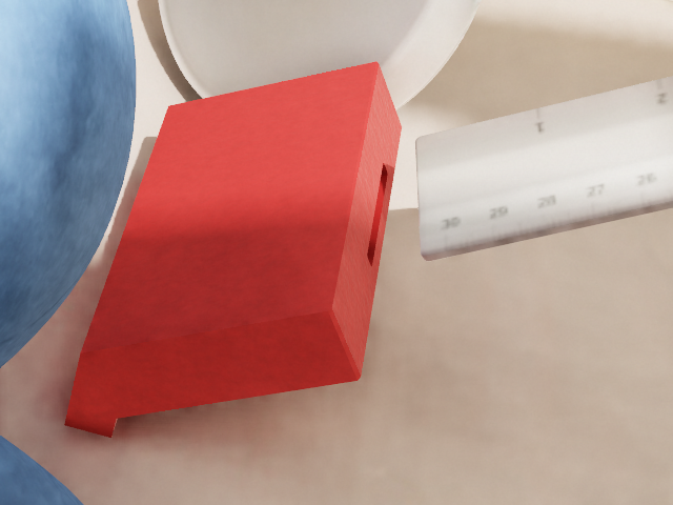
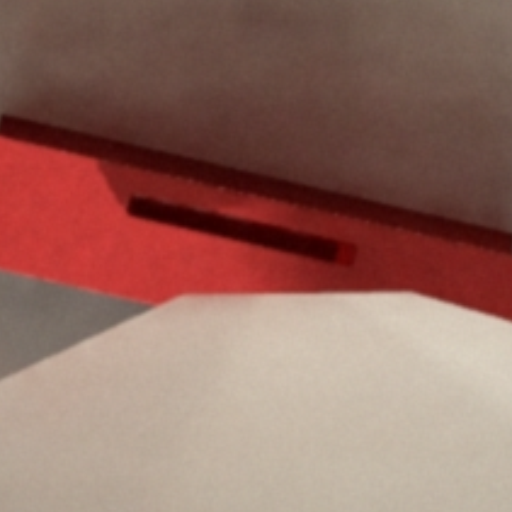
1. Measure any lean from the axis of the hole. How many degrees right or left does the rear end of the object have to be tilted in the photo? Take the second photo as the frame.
3° right.
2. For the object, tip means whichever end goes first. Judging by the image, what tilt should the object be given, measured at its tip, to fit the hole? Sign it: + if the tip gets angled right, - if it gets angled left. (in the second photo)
-3°
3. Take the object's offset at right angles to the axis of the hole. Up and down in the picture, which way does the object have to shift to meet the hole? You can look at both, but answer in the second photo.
Up
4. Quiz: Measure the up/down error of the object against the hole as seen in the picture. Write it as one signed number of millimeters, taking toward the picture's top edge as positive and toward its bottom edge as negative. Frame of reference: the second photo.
-10 mm
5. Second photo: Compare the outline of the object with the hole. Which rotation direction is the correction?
Clockwise
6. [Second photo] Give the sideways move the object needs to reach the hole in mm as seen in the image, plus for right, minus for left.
-7 mm
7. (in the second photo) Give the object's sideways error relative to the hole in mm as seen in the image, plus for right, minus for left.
+7 mm
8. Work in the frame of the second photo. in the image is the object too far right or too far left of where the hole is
too far right
